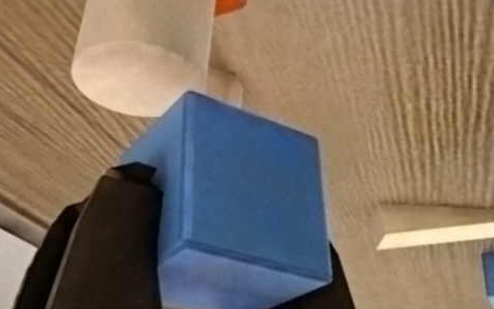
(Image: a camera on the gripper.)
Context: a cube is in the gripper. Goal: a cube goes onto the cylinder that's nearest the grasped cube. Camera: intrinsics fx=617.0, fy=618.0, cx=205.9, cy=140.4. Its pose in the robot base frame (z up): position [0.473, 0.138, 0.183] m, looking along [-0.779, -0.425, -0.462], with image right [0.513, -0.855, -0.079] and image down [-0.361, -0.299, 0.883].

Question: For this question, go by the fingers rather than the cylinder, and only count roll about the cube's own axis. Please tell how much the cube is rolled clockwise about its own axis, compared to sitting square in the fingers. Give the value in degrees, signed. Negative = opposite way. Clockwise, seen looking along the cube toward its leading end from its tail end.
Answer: -1

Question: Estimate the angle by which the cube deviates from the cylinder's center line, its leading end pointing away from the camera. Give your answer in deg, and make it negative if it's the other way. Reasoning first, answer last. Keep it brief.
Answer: Leading end at (216, 146)
20 mm back along its center line: (216, 242)
If it were straight, that would be at (208, 244)
The difference has a component of 3.1 px closer to the camera
At about 1.81 px/mm, that's 3.1 / 1.81 = 1.7 mm
Its tail end leans asin(1.7 / 20) = 5° that way, so its leading end points farther from the camera
So: 5

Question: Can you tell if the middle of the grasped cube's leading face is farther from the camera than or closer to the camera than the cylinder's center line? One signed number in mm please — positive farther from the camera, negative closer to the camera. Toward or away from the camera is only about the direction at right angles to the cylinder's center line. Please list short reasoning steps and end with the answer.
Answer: Leading end at (216, 146), cylinder at (138, 84)
Gap along the axis ≈ 15.3 mm
Pushed straight on, it lands at (221, 81)
Its miss has a component of 13.4 px closer to the camera
Scale that way ≈ 2.57 px/mm
Offset = 13.4 / 2.57 = 5.2 mm
So: -5.2

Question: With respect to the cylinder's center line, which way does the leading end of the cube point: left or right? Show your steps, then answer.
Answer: Leading end at (216, 146)
20 mm back along its center line: (216, 242)
If it were straight, that would be at (208, 244)
The difference has a component of 6.8 px right
At about 5.53 px/mm, that's 6.8 / 5.53 = 1.2 mm
Its tail end leans asin(1.2 / 20) = 3° that way, so its leading end points left
So: Left

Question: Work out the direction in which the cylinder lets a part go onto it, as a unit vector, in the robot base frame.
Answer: [0.00, 0.00, -1.00]

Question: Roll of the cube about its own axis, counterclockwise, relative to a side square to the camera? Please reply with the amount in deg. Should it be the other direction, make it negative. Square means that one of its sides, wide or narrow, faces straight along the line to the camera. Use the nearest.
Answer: -33

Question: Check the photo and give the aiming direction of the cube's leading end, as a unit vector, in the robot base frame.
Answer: [-0.10, 0.02, -0.99]

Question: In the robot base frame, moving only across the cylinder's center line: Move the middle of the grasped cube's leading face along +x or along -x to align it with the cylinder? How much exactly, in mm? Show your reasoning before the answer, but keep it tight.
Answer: Move right ≈ -17.3 mm, along [0.42, -0.91, 0.00]
Move farther from the camera ≈ 5.2 mm, along [-0.91, -0.42, 0.00]
x: -17.3 × 0.42 + 5.2 × -0.91 = -12.0 mm
So: -x, 12.0 mm
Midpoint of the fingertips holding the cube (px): (198, 215)
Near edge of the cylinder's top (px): (138, 44)
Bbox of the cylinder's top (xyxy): [70, 44, 205, 118]
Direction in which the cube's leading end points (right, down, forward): [0.01, -0.85, 0.53]
